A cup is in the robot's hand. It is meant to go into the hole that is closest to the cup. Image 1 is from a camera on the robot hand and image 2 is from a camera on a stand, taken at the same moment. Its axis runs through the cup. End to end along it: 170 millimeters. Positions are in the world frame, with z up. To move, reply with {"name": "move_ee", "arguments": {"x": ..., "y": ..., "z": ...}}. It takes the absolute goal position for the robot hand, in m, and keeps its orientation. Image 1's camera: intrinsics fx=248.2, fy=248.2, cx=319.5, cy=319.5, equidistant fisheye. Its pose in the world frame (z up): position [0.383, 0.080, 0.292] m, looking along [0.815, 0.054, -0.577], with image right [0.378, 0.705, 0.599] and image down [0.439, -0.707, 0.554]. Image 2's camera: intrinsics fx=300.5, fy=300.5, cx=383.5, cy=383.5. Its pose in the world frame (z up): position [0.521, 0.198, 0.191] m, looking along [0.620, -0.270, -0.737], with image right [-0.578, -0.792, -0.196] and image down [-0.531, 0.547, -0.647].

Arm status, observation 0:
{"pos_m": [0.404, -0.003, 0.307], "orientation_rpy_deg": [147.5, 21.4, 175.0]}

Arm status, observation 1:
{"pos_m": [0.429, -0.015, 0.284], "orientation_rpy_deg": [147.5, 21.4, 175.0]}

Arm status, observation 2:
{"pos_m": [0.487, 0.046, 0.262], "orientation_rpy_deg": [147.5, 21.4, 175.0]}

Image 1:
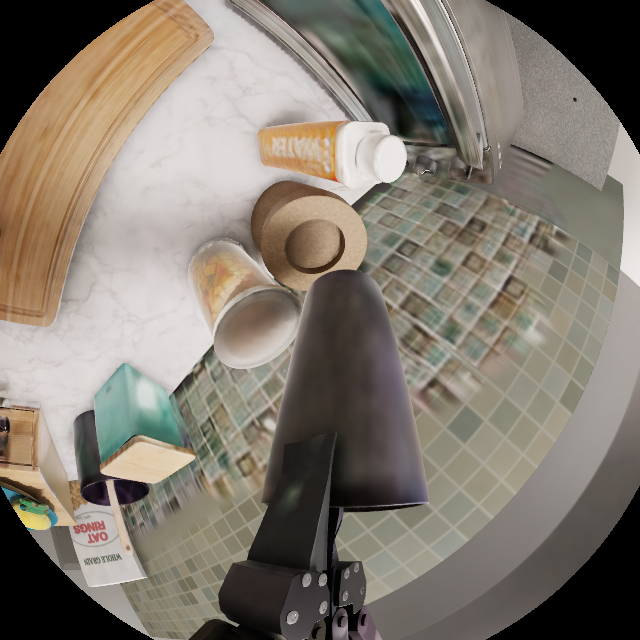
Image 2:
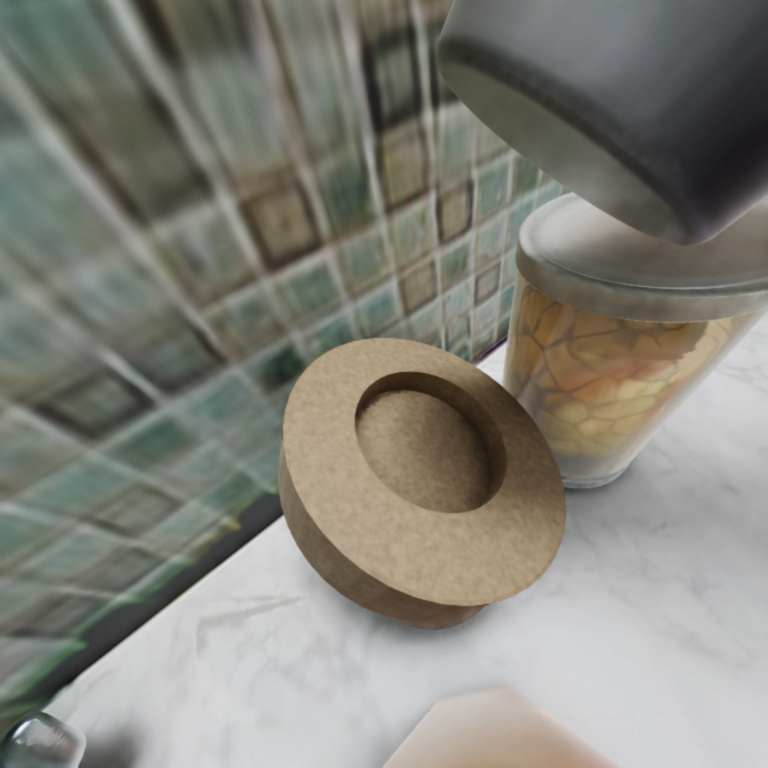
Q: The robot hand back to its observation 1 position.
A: {"name": "move_ee", "arguments": {"x": 0.429, "y": -0.015, "z": 0.284}}

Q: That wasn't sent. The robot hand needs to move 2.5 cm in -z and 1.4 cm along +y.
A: {"name": "move_ee", "arguments": {"x": 0.487, "y": 0.060, "z": 0.237}}
